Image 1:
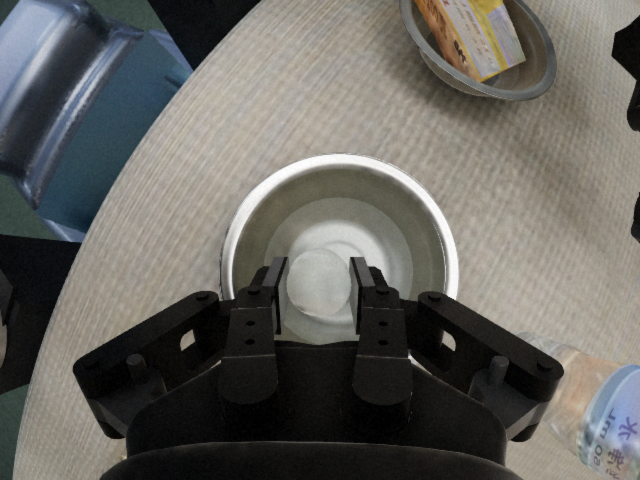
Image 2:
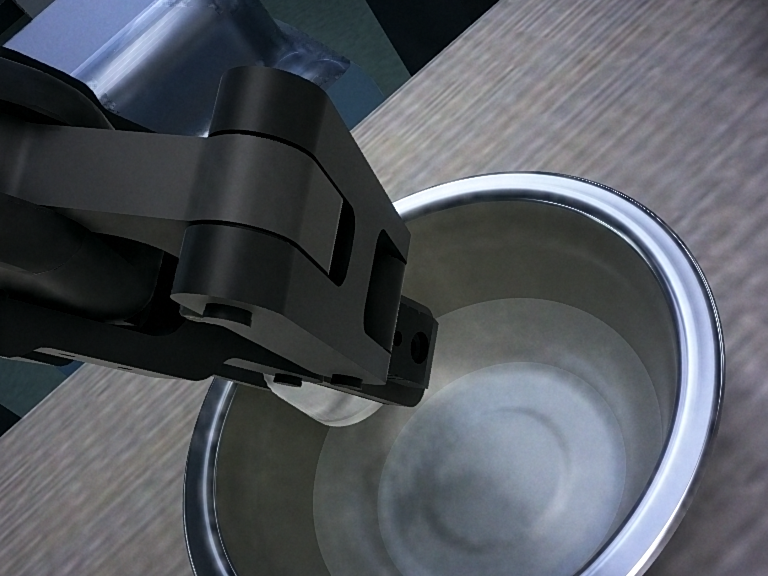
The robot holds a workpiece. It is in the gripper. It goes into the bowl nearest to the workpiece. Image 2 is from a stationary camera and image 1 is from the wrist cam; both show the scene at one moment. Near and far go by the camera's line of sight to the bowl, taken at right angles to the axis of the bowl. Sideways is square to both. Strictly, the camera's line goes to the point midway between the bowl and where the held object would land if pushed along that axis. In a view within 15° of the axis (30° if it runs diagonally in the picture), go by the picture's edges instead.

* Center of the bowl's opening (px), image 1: [342, 275]
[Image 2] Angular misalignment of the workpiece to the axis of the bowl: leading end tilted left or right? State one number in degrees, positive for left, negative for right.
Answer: -9
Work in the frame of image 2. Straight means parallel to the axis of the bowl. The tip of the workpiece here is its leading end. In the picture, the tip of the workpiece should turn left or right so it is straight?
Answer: left
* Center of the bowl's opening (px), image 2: [416, 386]
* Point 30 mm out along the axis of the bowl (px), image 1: [346, 278]
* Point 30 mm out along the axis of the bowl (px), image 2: [351, 312]
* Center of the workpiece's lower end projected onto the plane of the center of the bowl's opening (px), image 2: [373, 386]
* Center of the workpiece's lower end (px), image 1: [319, 278]
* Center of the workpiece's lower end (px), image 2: [351, 363]
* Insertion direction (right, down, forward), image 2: [0.48, 0.59, 0.65]
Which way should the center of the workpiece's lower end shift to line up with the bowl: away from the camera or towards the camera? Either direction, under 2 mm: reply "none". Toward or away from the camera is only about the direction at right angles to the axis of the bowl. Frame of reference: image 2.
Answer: Towards
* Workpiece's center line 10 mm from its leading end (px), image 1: [318, 283]
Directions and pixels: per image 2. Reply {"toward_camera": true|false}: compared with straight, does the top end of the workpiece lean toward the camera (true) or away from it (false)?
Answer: {"toward_camera": true}
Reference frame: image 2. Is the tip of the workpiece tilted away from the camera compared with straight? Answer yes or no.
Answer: yes
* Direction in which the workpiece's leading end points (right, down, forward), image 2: [0.54, 0.44, 0.71]
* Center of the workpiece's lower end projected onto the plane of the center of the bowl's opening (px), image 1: [319, 277]
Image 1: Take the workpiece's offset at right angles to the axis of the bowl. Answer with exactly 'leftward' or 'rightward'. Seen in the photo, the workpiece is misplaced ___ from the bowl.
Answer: leftward
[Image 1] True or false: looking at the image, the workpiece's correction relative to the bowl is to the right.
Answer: True
